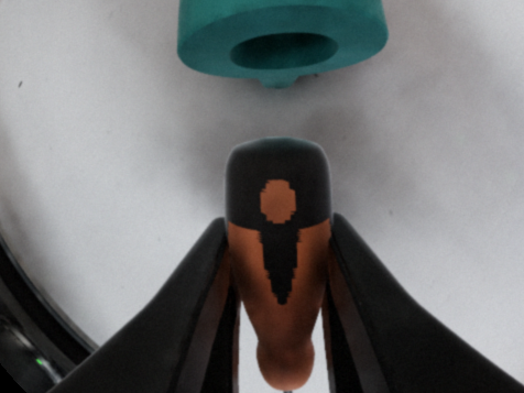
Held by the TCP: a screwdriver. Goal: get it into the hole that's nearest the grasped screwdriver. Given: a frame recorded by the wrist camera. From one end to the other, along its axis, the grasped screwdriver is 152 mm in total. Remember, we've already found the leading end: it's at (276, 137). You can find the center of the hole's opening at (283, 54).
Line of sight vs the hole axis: 72°
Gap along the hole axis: 18.5 mm
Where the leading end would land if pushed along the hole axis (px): (269, 51)
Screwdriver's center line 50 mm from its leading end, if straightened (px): (294, 328)
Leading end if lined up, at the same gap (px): (290, 136)
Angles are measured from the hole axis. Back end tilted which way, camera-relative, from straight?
Away from the camera.
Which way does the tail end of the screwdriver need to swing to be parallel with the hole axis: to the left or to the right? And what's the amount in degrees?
Right, 3°
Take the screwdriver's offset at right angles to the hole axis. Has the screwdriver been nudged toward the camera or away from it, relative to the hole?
Toward it
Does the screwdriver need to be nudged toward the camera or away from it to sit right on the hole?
Away from it
